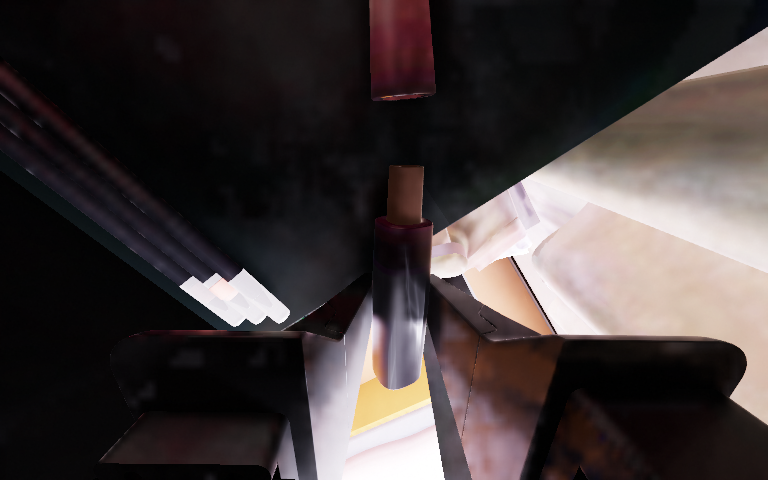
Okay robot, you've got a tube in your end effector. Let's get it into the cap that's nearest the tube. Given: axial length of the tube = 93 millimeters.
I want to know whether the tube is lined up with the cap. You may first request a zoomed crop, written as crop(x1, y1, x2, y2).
crop(320, 40, 560, 280)
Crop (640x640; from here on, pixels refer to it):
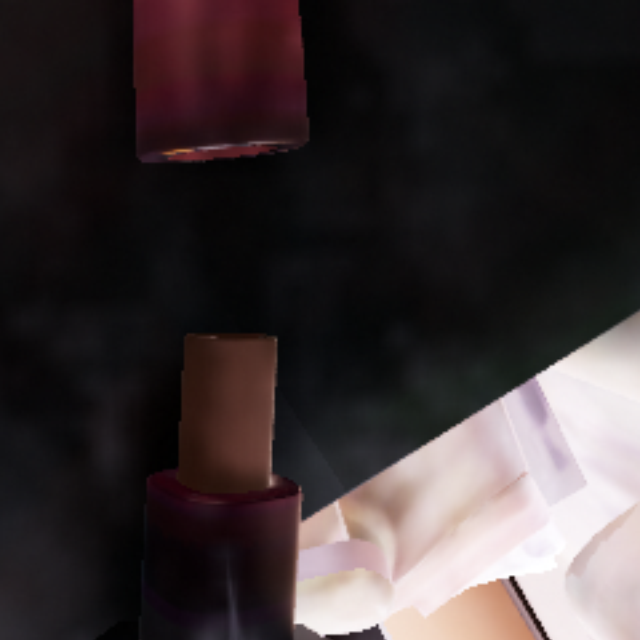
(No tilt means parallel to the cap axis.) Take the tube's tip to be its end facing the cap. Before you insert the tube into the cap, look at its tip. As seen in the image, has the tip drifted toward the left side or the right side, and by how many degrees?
The right side, 5 degrees
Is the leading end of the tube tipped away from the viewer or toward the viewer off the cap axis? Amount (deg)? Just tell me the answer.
away, 5°
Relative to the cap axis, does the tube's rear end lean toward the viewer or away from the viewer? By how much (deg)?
toward, 5°
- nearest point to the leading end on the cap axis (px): [229, 335]
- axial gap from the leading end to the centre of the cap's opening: 19.9 mm
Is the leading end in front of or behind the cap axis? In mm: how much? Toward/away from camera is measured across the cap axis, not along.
Unclear from this view: somewhere between 9.0 mm in front and 5.0 mm behind. I'd look again from closer, or from another side.
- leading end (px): [230, 334]
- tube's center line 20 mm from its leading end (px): [223, 487]
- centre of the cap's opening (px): [222, 153]
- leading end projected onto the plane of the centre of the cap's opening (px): [223, 153]
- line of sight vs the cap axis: 85°
